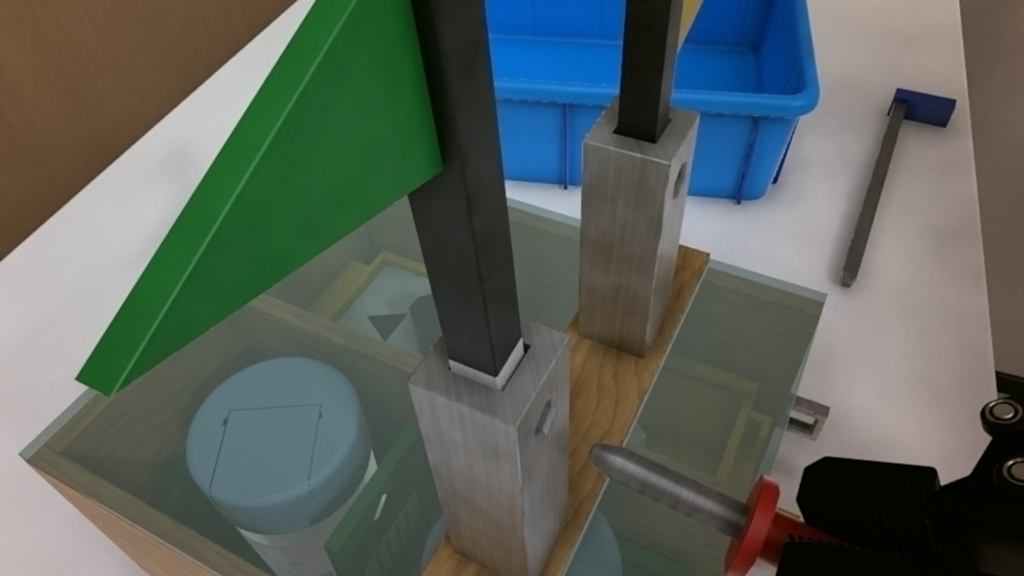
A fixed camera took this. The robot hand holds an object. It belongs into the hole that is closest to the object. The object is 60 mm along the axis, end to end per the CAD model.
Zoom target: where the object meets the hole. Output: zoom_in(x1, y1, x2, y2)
zoom_in(470, 230, 790, 550)
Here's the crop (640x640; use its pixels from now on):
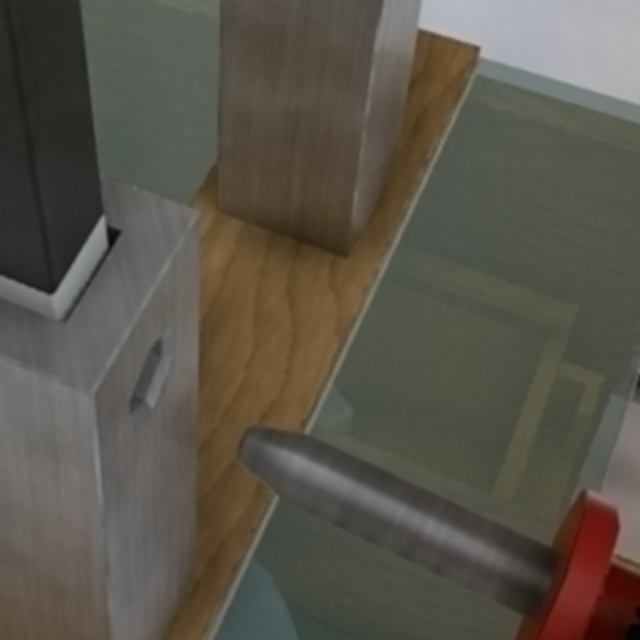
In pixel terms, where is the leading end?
(241, 441)
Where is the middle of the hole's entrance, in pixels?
(151, 378)
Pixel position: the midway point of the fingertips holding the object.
(600, 616)
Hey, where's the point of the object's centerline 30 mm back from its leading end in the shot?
(581, 602)
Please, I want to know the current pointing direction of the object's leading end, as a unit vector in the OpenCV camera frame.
[-0.89, -0.37, 0.28]
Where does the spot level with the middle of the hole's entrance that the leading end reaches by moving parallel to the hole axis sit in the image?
(154, 404)
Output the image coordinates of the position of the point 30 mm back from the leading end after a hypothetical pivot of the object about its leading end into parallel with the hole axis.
(590, 587)
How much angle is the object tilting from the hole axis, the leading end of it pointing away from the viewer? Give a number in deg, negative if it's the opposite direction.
-4.4
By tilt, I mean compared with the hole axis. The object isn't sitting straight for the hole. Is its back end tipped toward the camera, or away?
Away
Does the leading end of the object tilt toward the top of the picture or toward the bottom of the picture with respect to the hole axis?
Up
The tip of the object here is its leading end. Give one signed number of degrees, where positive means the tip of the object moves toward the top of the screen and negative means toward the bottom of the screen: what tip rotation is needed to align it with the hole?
-2.6
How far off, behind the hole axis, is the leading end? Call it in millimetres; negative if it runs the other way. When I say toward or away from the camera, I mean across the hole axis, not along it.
5
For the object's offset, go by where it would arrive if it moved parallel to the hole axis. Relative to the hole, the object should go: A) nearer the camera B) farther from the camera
A
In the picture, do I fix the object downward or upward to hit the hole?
Fix it upward in the picture.
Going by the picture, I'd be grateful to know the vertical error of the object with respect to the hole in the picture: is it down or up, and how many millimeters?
Down, 2 mm
